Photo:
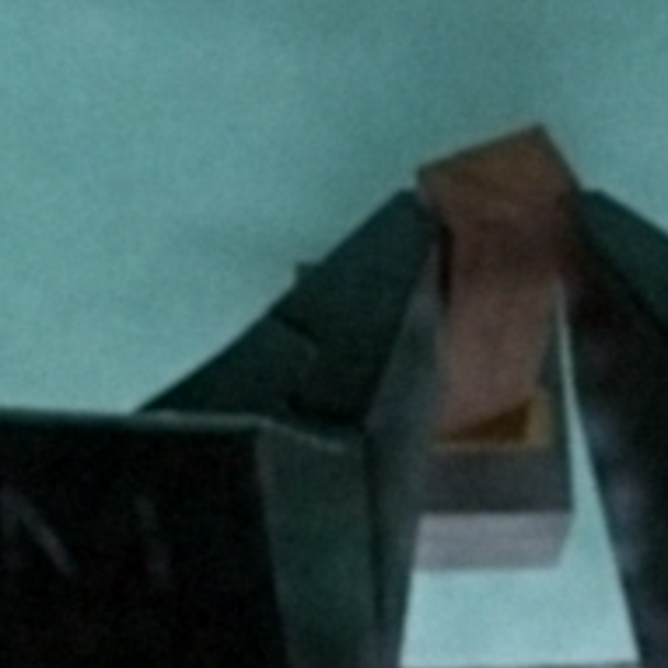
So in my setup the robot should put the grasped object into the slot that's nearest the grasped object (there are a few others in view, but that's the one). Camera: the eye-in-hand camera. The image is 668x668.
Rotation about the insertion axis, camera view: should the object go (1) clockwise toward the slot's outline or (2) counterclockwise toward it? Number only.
1

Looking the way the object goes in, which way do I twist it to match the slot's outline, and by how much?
Clockwise, 24°

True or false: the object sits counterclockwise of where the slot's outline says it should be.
True.

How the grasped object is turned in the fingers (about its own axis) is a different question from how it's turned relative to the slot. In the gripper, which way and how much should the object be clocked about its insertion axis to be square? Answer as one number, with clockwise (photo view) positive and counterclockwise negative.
24°

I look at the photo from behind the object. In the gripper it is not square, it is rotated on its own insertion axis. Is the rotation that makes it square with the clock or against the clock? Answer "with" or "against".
with
